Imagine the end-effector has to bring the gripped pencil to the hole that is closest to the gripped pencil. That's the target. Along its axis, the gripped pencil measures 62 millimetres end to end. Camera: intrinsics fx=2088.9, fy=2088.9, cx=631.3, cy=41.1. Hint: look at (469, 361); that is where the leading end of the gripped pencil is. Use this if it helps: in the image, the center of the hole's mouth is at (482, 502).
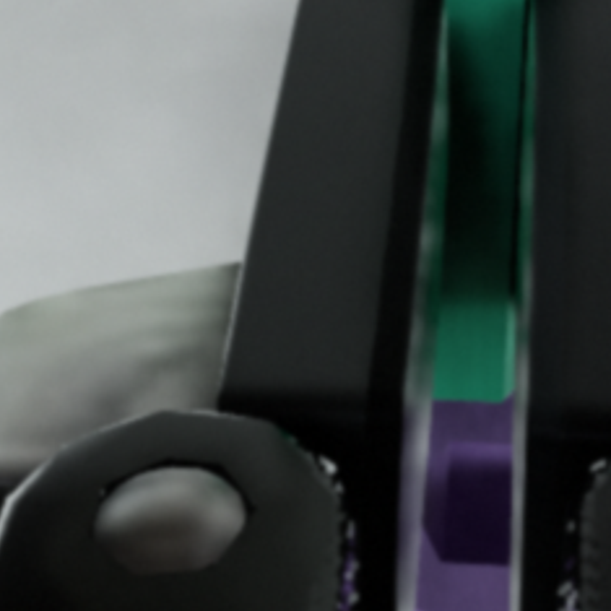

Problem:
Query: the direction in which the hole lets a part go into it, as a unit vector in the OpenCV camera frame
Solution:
[-0.10, 0.60, 0.79]
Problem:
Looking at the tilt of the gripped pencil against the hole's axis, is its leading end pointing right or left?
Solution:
right
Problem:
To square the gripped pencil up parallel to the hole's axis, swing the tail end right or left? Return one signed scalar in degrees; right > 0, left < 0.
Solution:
+1.6
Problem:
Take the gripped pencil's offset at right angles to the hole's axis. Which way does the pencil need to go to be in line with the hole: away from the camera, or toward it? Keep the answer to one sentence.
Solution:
It needs to go toward the camera.
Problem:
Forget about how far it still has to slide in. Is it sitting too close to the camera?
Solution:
No
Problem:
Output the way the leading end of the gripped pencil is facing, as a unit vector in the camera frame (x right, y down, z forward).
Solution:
[-0.07, 0.82, 0.57]
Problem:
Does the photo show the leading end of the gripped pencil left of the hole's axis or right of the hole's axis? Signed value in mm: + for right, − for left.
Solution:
-1
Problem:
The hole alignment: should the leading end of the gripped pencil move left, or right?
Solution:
right
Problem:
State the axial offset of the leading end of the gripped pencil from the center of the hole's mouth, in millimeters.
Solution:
10 mm
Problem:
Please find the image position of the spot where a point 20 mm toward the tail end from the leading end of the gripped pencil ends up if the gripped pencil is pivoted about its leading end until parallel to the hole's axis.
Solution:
(483, 173)
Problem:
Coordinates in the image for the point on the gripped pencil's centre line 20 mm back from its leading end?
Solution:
(481, 85)
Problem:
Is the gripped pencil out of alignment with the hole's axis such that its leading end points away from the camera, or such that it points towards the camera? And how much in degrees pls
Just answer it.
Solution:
towards, 18.3°
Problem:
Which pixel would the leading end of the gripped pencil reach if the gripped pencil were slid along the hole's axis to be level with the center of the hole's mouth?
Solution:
(463, 440)
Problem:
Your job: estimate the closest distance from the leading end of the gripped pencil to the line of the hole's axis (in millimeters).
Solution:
4 mm
